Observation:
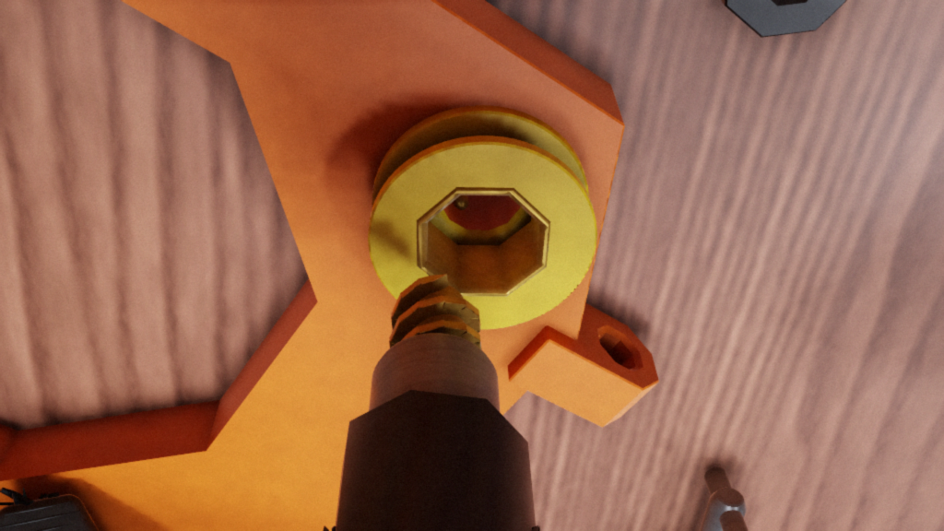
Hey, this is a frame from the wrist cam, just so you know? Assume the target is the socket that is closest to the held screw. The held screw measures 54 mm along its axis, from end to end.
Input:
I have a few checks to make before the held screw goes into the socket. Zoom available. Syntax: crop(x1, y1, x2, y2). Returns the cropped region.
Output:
crop(160, 11, 680, 531)
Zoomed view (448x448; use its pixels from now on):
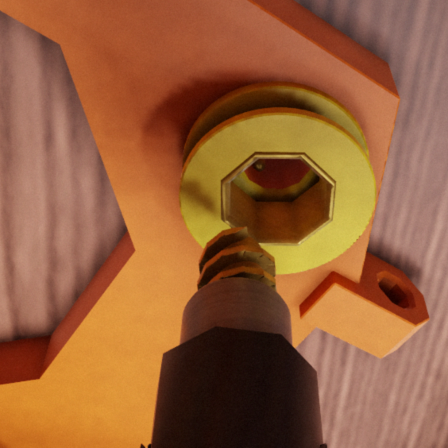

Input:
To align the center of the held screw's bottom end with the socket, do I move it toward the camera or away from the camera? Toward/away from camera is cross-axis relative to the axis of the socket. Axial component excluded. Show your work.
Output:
Leading end at (237, 252), socket at (277, 201)
Gap along the axis ≈ 10.3 mm
Pushed straight in, it lands at (238, 215)
Its miss has a component of 12.4 px away from the camera
Scale that way ≈ 4.7 px/mm
Offset = 12.4 / 4.7 = 2.6 mm
Answer: toward

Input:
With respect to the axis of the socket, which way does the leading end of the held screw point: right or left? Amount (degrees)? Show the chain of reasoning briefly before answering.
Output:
Leading end at (237, 252)
30 mm back along its center line: (235, 395)
If it were straight, that would be at (236, 394)
The difference has a component of 1.6 px left
At about 7.54 px/mm, that's 1.6 / 7.54 = 0.2 mm
Its back end leans asin(0.2 / 30) = 0° that way
Answer: 0°

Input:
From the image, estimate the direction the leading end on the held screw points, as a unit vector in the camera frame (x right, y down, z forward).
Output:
[-0.02, -0.60, 0.80]

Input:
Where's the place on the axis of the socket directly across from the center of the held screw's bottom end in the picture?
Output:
(279, 238)

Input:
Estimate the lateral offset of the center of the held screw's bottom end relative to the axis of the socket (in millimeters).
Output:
7.3 mm
